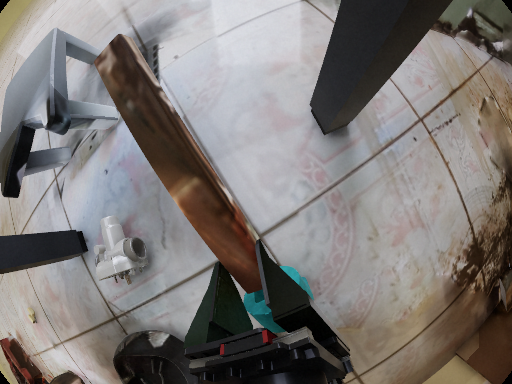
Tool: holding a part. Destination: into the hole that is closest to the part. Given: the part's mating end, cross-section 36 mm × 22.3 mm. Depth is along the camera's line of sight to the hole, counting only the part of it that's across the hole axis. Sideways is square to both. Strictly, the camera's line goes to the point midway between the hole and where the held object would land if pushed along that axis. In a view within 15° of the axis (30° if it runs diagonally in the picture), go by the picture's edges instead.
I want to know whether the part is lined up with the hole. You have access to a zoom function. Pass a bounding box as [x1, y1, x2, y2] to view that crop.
[150, 170, 350, 370]
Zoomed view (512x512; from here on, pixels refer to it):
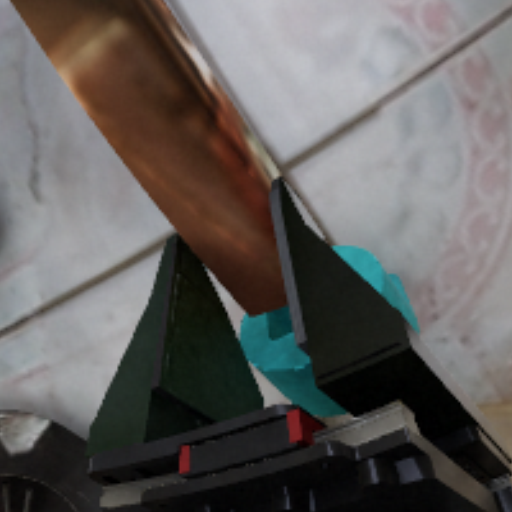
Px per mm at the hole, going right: 2.5
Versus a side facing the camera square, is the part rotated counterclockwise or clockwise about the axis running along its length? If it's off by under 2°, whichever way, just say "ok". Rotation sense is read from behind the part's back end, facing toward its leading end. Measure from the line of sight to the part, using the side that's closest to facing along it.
Clockwise
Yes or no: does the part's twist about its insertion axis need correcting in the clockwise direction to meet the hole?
No
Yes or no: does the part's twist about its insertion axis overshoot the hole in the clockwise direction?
Yes
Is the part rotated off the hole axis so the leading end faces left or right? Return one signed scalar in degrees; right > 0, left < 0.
0
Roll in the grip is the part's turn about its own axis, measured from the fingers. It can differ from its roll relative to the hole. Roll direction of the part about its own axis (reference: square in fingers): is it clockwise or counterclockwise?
Clockwise
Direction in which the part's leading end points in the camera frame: [0.52, 0.82, 0.25]
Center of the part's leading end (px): [292, 283]
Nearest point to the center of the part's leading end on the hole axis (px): [284, 276]
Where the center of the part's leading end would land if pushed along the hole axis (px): [315, 311]
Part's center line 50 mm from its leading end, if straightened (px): [213, 184]
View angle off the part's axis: 55°
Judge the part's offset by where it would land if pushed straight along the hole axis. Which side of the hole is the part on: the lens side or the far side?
the lens side
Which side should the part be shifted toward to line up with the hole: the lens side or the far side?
the far side
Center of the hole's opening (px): [307, 303]
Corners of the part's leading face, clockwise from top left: [254, 279], [335, 247], [335, 288], [246, 319]
